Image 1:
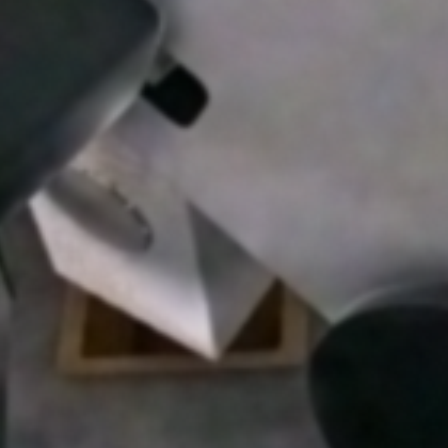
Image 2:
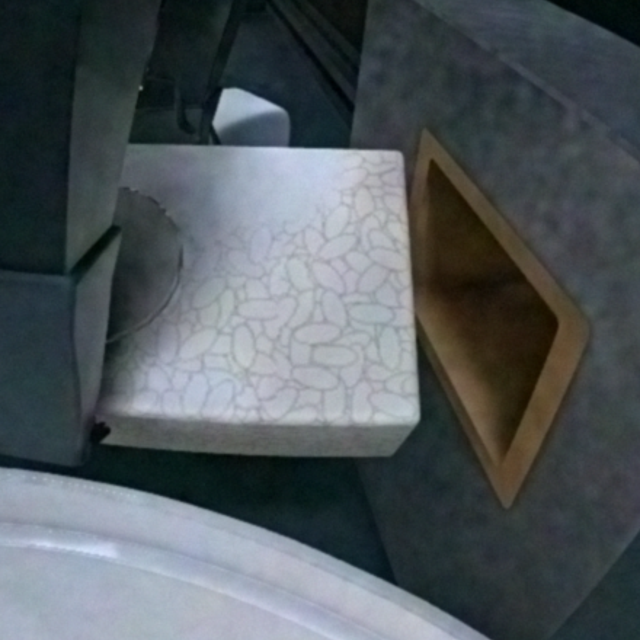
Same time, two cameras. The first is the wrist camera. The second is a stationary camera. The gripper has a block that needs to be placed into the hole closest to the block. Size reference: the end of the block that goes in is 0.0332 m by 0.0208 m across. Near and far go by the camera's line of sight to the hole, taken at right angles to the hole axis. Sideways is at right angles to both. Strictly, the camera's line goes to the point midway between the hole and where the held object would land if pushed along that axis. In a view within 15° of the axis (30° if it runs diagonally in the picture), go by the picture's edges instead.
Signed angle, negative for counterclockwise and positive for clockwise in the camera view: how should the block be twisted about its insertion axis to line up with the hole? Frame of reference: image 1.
-28.3°
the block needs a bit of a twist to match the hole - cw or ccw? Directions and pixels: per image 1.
ccw
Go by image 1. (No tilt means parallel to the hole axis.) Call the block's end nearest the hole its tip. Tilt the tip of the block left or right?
Right
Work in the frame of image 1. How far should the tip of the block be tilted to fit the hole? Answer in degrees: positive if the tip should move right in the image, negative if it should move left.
+11.7°
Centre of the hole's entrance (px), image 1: [183, 292]
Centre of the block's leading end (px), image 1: [168, 270]
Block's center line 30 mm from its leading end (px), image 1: [143, 167]
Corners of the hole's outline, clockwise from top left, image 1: [96, 239], [287, 223], [280, 349], [79, 358]
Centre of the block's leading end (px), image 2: [400, 308]
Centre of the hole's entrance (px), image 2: [464, 303]
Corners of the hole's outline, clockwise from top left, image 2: [430, 156], [560, 322], [498, 472], [404, 291]
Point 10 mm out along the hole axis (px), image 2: [389, 310]
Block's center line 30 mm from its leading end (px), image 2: [154, 301]
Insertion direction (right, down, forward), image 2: [0.96, -0.01, 0.28]
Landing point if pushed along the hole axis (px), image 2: [463, 302]
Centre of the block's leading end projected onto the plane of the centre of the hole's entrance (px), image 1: [184, 292]
